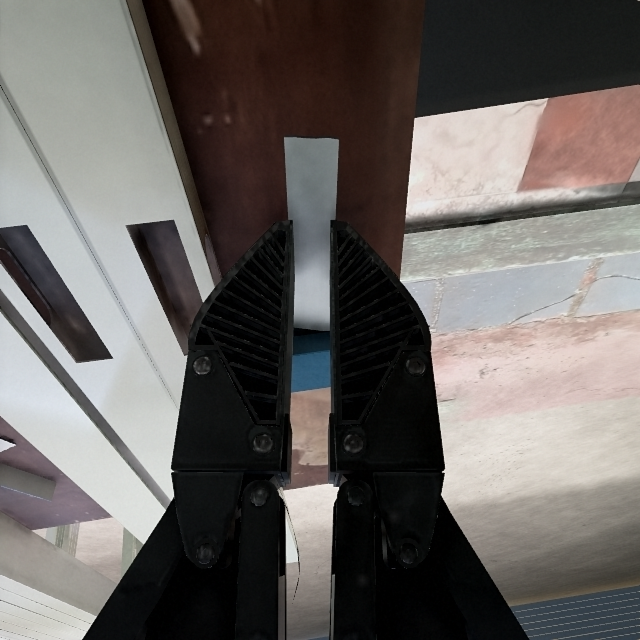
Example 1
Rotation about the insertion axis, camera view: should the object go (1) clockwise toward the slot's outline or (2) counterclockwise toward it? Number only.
2
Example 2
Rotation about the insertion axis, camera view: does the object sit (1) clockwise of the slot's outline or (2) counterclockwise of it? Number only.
1
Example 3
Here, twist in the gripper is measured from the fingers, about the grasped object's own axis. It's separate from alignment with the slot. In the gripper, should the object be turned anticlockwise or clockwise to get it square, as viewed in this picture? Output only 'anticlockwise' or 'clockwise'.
anticlockwise
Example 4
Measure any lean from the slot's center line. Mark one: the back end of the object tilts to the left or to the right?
right
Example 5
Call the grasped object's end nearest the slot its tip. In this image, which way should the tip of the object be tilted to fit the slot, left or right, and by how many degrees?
Right, 4 degrees
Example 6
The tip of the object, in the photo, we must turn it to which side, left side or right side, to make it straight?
right
